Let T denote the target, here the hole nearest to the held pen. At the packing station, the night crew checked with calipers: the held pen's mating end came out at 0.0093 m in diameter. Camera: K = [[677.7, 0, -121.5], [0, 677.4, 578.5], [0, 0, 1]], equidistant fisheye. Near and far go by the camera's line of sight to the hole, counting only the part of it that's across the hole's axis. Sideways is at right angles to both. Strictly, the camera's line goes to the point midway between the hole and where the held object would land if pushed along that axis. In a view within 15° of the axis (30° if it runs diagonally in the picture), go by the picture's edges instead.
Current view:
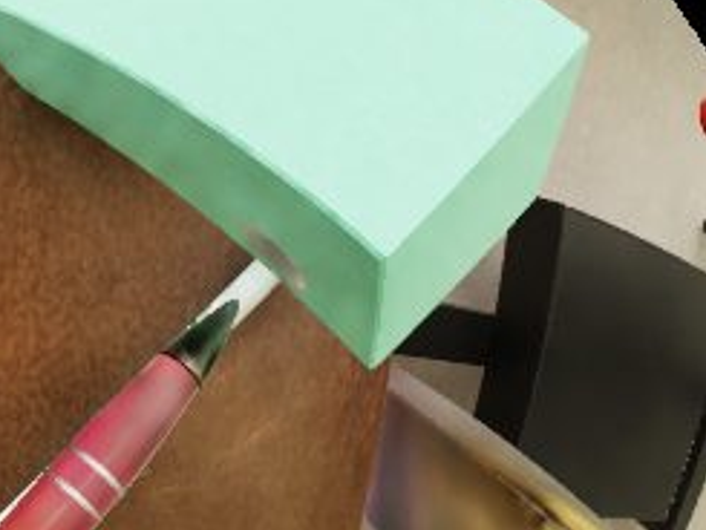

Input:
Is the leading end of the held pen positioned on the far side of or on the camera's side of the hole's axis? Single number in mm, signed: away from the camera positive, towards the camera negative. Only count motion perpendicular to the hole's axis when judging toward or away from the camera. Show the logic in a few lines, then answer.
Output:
Leading end at (239, 297), hole at (275, 257)
Gap along the axis ≈ 8.1 mm
Pushed straight in, it lands at (273, 264)
Its miss has a component of 6.4 px away from the camera
Scale that way ≈ 1.38 px/mm
Offset = 6.4 / 1.38 = 4.6 mm
Final answer: 4.6
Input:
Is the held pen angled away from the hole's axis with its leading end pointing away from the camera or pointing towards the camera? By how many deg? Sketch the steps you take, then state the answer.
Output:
If it were straight, the held pen would be seen about 81° from end-on
It's seen about 64° from end-on
Its tail end leans 81 - 64 = 17° towards the camera, so its leading end points away from the camera
Final answer: away, 17°
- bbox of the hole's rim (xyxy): [246, 227, 304, 288]
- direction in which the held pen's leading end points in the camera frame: [0.64, -0.74, -0.20]
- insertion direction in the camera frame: [0.62, -0.61, -0.49]
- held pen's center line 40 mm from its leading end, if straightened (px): (67, 464)
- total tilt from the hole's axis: 18°
